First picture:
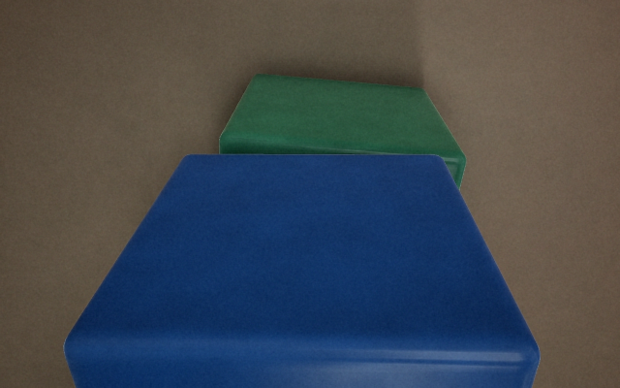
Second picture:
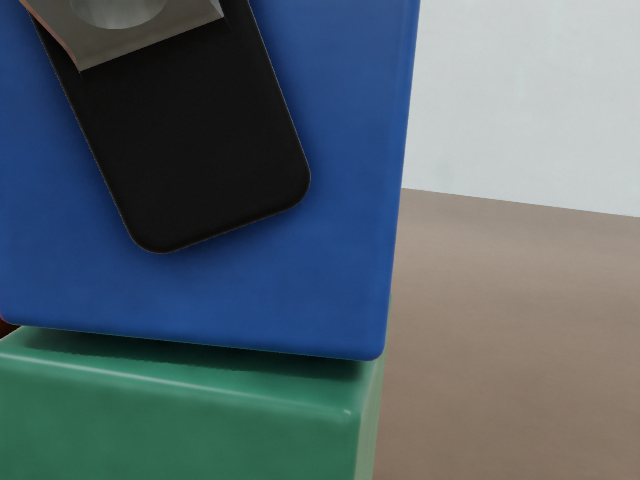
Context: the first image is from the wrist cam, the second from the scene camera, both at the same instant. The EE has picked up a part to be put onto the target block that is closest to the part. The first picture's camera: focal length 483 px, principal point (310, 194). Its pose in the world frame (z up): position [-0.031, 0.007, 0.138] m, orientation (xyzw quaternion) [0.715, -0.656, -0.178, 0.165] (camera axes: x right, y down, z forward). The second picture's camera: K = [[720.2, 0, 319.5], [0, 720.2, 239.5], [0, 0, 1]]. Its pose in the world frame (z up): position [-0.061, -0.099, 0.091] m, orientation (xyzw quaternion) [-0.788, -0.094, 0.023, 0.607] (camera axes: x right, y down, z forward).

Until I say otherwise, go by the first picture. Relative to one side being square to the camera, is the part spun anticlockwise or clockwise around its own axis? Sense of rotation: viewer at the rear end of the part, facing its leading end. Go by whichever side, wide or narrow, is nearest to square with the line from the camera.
anticlockwise

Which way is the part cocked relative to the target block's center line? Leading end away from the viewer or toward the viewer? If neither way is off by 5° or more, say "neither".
neither

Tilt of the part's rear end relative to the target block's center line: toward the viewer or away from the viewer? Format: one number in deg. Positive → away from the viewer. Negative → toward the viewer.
0

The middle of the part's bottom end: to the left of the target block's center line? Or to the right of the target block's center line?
left

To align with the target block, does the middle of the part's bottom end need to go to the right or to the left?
right

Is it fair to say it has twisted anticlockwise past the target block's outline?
Yes

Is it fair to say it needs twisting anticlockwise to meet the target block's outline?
No
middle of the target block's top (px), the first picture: (331, 250)
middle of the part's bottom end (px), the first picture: (312, 258)
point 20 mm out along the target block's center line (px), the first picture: (331, 313)
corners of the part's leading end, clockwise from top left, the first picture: (182, 150), (443, 151), (418, 344), (210, 341)
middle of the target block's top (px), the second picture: (220, 310)
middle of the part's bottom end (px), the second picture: (226, 285)
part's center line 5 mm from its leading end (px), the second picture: (227, 254)
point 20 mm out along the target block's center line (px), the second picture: (225, 182)
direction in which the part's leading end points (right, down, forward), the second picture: [-0.07, 0.96, 0.26]
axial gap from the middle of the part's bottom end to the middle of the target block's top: 2.8 mm
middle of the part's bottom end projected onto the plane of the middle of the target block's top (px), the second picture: (225, 301)
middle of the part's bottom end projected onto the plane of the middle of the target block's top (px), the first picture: (313, 250)

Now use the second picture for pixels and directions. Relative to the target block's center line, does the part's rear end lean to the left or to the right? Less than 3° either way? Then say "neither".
neither
